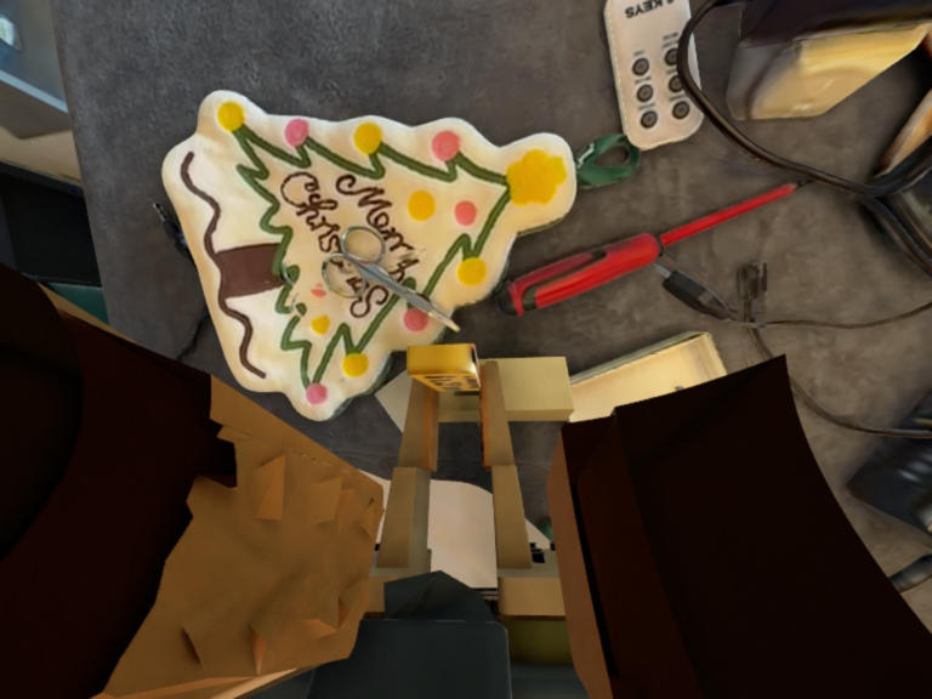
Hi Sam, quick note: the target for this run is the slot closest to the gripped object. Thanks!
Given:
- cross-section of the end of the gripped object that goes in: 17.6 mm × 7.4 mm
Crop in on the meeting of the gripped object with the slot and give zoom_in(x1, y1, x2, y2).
zoom_in(340, 270, 510, 440)
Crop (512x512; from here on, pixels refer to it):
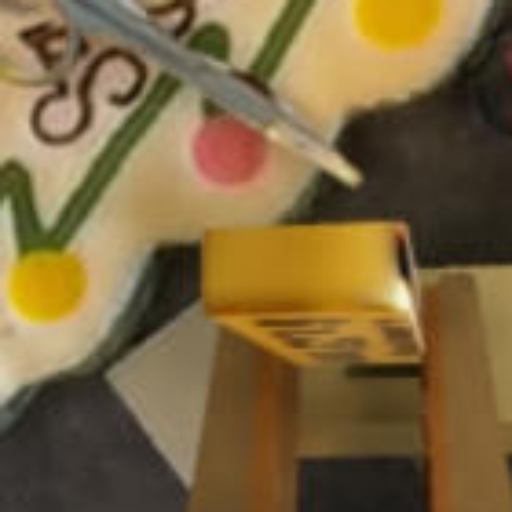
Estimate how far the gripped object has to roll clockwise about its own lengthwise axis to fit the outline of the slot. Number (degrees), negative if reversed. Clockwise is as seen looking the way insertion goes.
0
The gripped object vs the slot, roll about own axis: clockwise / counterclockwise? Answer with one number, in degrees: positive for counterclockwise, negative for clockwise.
0
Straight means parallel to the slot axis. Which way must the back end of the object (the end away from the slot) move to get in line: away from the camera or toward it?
Away from the camera
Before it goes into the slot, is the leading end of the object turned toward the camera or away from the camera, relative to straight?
away
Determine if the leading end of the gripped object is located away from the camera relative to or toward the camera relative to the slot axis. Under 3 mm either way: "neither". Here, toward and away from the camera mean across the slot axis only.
neither
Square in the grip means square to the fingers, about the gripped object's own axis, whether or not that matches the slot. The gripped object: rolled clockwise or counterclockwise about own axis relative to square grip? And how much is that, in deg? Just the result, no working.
Clockwise, 1 degree
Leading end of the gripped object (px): [357, 336]
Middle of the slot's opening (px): [401, 348]
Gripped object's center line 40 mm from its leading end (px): [308, 276]
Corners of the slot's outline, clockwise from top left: [335, 321], [468, 317], [470, 376], [333, 379]
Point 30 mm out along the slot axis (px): [381, 246]
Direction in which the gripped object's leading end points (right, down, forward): [0.08, 0.24, 0.97]
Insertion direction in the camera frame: [0.09, 0.49, 0.87]
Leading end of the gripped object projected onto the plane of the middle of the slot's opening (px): [366, 363]
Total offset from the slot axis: 0.54 cm
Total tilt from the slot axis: 15 degrees
